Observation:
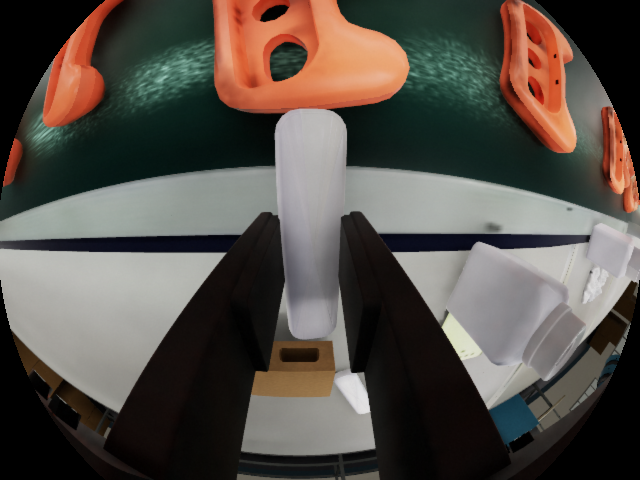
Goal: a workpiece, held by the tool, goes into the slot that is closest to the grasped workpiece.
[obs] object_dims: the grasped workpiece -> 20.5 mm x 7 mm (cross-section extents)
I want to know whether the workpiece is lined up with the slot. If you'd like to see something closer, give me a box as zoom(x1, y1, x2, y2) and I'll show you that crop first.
zoom(120, 150, 410, 440)
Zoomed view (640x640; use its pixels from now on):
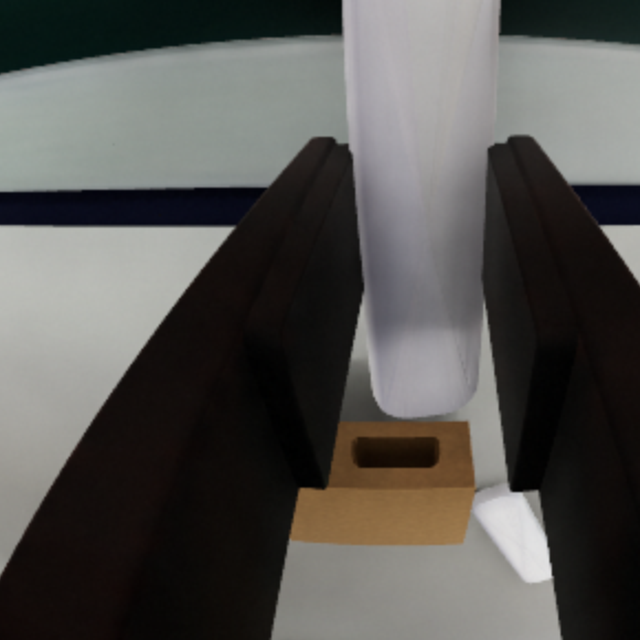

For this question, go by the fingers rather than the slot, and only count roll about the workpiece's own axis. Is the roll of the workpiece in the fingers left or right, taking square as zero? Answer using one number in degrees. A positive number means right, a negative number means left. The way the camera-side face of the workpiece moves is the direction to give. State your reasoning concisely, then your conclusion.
Across its leading end, its midline runs from (389, 412) to (461, 403)
Square in the fingers, that would run from (389, 407) to (462, 407)
So it's rolled about 10° right
Answer: 10

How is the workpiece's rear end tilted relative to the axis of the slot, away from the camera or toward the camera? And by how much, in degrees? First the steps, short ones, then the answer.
If it were straight, the workpiece would be seen about 32° from end-on
It's seen about 39° from end-on
Its rear end leans 39 - 32 = 7° away from the camera, so its leading end points toward the camera
Answer: away, 7°

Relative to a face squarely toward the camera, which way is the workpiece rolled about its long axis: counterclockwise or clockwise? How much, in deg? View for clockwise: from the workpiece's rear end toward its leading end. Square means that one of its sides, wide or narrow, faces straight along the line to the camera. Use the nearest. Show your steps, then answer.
Across its leading end, its midline runs from (389, 412) to (461, 403)
Square to the camera, that would run from (389, 408) to (462, 406)
So it's rolled about 8° counterclockwise
Answer: counterclockwise, 8°

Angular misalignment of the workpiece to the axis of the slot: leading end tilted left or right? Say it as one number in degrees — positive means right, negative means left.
0

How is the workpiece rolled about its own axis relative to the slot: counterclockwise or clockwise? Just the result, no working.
counterclockwise

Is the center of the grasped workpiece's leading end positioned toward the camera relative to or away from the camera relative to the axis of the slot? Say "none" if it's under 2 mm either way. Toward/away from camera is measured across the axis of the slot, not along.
toward

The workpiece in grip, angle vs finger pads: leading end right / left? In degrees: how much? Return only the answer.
left, 1°

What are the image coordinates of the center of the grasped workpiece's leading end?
(426, 407)

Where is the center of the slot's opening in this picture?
(395, 452)

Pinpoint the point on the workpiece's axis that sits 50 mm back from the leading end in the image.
(422, 180)

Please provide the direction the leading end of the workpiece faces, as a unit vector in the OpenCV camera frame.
[-0.01, 0.90, 0.44]

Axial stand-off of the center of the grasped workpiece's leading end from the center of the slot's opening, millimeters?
29.3 mm

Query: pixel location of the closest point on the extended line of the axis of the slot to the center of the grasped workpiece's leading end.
(389, 389)

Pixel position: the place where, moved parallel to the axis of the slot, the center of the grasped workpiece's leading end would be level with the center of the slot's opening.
(425, 467)
